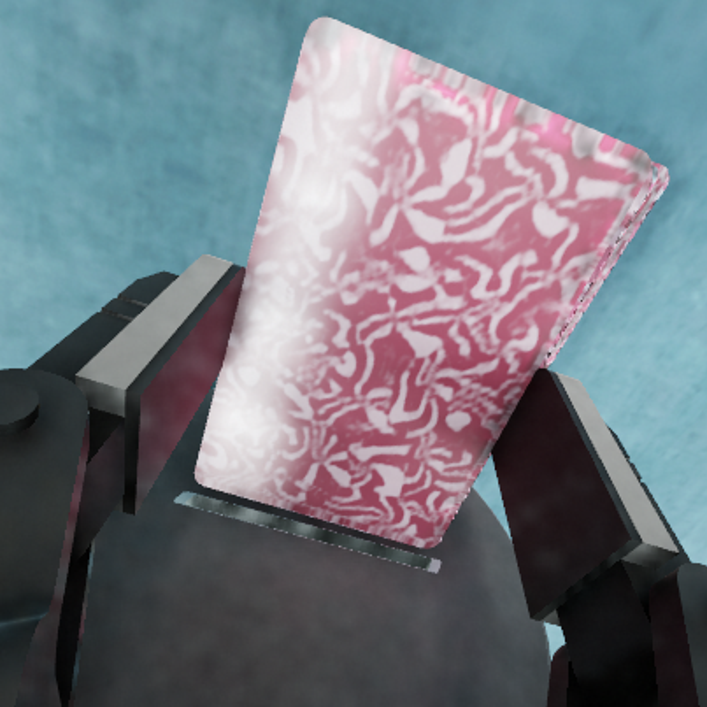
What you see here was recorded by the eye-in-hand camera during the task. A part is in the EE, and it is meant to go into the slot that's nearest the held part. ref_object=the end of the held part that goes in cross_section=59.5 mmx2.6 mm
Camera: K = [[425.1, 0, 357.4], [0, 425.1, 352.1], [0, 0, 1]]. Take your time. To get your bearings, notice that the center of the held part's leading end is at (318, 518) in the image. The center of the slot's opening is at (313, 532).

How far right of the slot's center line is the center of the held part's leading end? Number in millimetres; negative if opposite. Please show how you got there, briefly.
Leading end at (318, 518), slot at (313, 532)
Gap along the axis ≈ 5.0 mm
Pushed straight in, it lands at (312, 532)
Its miss has a component of 0.9 px left
Scale that way ≈ 4.24 px/mm
Offset = 0.9 / 4.24 = 0.2 mm
=> -0.2
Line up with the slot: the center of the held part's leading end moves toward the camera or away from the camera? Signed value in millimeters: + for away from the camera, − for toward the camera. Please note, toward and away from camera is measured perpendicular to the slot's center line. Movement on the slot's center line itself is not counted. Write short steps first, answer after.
Leading end at (318, 518), slot at (313, 532)
Gap along the axis ≈ 5.0 mm
Pushed straight in, it lands at (312, 532)
Its miss has a component of 0.4 px toward the camera
Scale that way ≈ 3.5 px/mm
Offset = 0.4 / 3.5 = 0.1 mm
=> +0.1
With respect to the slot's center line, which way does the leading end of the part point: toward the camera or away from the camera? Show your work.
If it were straight, the part would be seen about 42° from end-on
It's seen about 47° from end-on
Its rear end leans 47 - 42 = 5° away from the camera, so its leading end points toward the camera
=> Toward
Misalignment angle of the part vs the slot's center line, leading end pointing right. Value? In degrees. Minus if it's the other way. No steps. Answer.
0
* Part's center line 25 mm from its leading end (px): (356, 432)
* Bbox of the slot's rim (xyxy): [184, 492, 433, 571]
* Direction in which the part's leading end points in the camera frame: [-0.35, 0.87, 0.36]
